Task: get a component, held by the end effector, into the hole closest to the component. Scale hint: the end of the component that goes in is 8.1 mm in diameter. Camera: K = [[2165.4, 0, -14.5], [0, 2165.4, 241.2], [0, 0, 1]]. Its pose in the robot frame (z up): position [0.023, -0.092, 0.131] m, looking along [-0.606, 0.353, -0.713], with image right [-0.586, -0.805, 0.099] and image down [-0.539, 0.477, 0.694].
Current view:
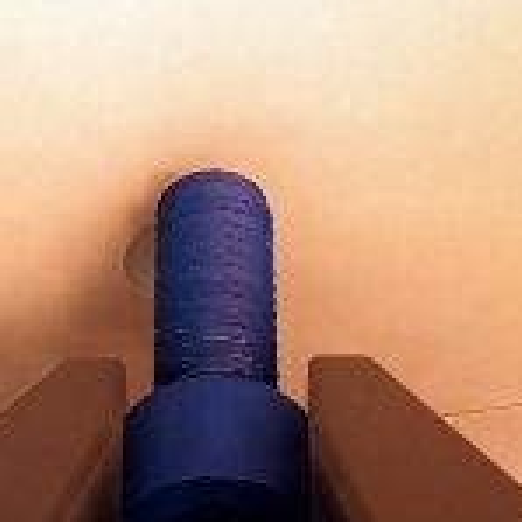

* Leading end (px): x=213, y=211
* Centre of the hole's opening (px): x=185, y=258
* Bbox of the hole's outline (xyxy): [125, 212, 245, 301]
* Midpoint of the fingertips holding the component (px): x=230, y=399
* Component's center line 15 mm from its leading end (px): x=215, y=373
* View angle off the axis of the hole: 45.9 degrees
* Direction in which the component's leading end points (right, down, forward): [0.07, -0.71, 0.70]
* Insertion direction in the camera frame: [-0.10, -0.69, 0.71]
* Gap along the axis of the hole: 2.7 mm
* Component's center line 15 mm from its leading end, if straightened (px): x=254, y=369
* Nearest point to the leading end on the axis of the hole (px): x=192, y=284
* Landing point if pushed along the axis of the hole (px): x=207, y=185
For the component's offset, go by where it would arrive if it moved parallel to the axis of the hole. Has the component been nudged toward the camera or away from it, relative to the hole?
Toward it
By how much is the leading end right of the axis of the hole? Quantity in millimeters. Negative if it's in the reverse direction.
2.7
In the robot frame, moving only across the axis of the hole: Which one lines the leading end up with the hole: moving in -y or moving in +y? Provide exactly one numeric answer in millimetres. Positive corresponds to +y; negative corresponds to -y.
5.1
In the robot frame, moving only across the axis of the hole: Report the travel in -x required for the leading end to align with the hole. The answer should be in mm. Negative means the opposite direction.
5.1
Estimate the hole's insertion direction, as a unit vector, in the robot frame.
[0.00, 0.00, -1.00]
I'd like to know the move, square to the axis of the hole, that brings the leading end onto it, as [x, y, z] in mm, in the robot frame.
[-5.1, 5.1, 0.0]
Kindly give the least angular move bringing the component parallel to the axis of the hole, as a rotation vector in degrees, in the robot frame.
[9, -4, 0]
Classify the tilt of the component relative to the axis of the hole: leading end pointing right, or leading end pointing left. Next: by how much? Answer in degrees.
Right, 9.6 degrees
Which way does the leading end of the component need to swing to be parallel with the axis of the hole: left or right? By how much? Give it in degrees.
Left, 9.6 degrees
